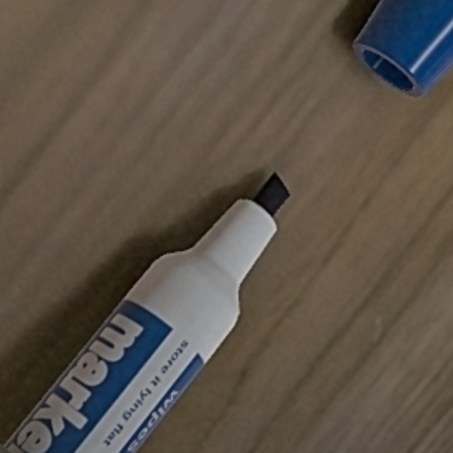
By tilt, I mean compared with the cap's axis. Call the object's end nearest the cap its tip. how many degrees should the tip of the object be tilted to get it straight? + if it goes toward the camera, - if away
+17°
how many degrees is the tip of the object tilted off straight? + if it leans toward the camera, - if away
-17°
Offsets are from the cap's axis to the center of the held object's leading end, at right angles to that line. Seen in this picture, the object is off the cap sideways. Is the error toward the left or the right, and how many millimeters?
Toward the left, 3.0 mm
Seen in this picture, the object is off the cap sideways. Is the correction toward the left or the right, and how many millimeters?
Toward the right, 3.0 mm
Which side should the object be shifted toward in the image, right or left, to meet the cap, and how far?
Right, 3.0 mm
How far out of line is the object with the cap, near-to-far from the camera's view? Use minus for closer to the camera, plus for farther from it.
+3.2 mm
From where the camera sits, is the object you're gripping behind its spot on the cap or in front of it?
Behind
